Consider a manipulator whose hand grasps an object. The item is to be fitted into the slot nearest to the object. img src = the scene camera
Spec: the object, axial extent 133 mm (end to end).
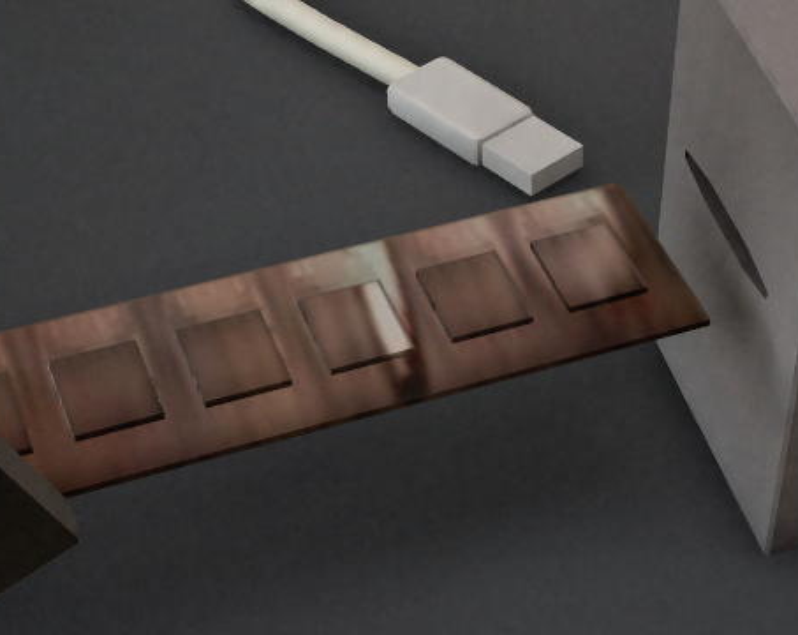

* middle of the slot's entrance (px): (724, 222)
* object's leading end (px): (663, 251)
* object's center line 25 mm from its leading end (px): (486, 296)
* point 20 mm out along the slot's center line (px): (580, 253)
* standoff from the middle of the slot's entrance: 8.5 mm
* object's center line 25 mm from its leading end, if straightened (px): (481, 290)
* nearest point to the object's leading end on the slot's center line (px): (664, 235)
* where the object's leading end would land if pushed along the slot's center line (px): (724, 238)
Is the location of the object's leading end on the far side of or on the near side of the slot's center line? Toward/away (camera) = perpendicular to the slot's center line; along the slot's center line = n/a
far side
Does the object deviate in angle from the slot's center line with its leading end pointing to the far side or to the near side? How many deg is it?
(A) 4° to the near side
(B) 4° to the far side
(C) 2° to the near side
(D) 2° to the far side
B
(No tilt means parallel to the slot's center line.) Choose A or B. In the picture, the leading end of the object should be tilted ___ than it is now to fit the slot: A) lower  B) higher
A
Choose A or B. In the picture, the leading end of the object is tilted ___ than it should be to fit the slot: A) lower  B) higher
B
